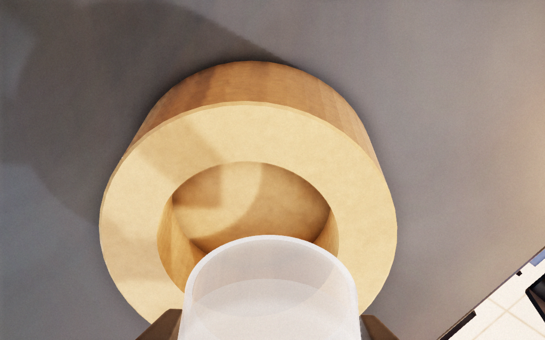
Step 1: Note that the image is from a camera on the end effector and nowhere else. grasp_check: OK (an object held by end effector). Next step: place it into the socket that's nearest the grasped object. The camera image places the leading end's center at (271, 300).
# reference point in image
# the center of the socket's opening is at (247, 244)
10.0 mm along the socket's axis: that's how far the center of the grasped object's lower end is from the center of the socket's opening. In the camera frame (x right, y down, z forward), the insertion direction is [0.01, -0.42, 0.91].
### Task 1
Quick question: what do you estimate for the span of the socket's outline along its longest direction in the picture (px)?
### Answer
182
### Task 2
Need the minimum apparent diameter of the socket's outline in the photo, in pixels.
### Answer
154
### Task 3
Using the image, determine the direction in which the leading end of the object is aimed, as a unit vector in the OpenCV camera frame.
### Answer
[0.02, -0.54, 0.84]
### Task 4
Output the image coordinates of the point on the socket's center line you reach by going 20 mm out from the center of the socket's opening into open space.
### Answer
(242, 302)
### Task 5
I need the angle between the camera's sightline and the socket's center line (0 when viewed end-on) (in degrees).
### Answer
32.4
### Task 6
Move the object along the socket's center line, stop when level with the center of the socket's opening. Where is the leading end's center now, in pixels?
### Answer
(271, 272)
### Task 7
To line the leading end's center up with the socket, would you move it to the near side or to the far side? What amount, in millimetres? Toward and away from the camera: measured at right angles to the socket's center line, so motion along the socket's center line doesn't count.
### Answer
7.1 mm to the near side
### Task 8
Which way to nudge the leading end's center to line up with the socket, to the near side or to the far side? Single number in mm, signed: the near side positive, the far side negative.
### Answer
7.1
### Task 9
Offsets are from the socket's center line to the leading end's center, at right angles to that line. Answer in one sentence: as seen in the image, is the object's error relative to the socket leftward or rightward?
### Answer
Its error is rightward.
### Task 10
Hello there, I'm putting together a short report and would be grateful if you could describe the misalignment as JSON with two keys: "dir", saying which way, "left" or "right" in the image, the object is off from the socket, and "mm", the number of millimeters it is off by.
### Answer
{"dir": "right", "mm": 5.5}
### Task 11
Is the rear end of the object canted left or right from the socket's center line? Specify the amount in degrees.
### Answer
0.3° left
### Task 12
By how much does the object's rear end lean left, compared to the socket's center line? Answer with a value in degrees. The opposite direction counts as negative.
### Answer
0.3
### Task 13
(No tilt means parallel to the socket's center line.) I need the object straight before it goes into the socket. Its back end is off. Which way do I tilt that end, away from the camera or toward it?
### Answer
Toward the camera.
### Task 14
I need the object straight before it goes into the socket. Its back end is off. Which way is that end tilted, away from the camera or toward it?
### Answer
Away from the camera.
